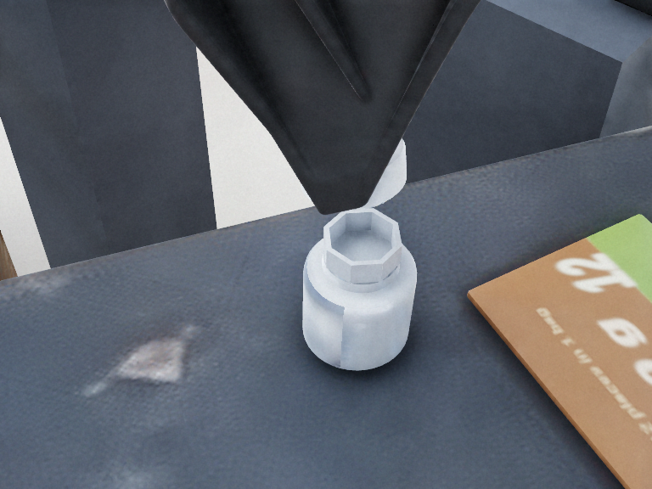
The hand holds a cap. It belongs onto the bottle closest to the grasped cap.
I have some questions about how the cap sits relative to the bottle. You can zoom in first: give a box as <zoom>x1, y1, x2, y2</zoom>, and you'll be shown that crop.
<zoom>280, 120, 460, 300</zoom>
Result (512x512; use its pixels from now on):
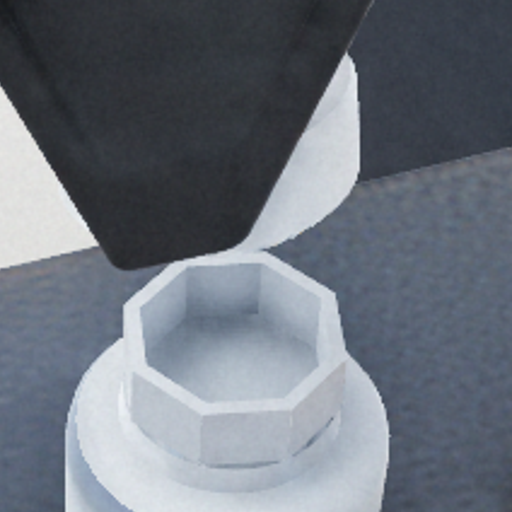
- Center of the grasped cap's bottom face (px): (209, 180)
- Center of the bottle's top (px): (234, 331)
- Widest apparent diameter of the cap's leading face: 300 px
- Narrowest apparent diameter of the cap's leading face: 167 px
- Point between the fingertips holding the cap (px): (216, 149)
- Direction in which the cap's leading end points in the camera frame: [0.10, 0.78, 0.61]
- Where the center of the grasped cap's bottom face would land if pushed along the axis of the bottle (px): (202, 326)
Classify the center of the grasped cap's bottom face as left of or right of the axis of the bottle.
Left
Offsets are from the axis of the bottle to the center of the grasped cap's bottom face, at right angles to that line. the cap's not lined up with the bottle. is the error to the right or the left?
to the left
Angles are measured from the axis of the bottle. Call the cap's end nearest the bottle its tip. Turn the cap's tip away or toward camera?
away
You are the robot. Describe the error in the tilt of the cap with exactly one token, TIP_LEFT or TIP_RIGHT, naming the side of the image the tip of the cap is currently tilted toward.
TIP_RIGHT
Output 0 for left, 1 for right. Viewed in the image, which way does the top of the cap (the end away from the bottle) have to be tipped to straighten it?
1
